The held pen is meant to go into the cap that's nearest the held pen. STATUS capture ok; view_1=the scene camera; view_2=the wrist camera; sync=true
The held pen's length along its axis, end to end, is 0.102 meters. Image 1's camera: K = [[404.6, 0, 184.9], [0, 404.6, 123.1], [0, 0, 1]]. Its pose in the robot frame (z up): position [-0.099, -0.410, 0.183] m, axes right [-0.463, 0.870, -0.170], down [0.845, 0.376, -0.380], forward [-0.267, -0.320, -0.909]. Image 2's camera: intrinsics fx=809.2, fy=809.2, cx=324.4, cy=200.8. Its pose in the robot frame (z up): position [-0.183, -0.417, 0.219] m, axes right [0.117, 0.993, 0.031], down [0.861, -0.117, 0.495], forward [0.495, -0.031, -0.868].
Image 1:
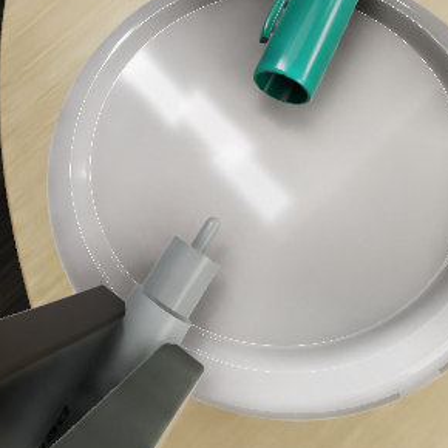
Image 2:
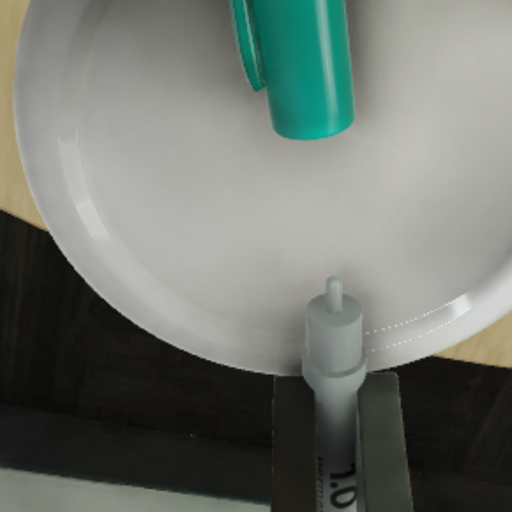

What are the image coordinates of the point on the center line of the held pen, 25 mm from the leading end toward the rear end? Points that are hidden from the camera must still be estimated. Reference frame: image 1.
[136, 347]

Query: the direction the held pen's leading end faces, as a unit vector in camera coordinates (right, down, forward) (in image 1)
[0.55, -0.80, 0.23]

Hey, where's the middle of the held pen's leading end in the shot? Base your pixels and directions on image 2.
[333, 277]

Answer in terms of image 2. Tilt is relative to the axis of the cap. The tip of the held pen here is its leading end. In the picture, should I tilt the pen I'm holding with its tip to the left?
Yes

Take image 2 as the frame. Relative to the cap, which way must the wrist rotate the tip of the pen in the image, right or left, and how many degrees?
Left, 6 degrees

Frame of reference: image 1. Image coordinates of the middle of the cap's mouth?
[281, 88]

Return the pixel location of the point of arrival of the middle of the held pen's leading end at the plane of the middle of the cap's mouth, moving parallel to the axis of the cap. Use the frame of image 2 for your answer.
[312, 122]

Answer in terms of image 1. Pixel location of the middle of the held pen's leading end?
[217, 217]

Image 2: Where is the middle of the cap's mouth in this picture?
[313, 122]

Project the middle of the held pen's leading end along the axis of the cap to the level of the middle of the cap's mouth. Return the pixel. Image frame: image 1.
[280, 87]

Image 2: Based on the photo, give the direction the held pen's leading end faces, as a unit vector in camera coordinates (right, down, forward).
[-0.01, -0.87, -0.50]

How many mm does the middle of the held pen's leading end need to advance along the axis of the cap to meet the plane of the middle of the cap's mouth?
28 mm

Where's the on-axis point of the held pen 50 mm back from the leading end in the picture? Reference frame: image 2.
[335, 488]

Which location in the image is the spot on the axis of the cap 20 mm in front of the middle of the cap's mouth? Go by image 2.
[329, 235]
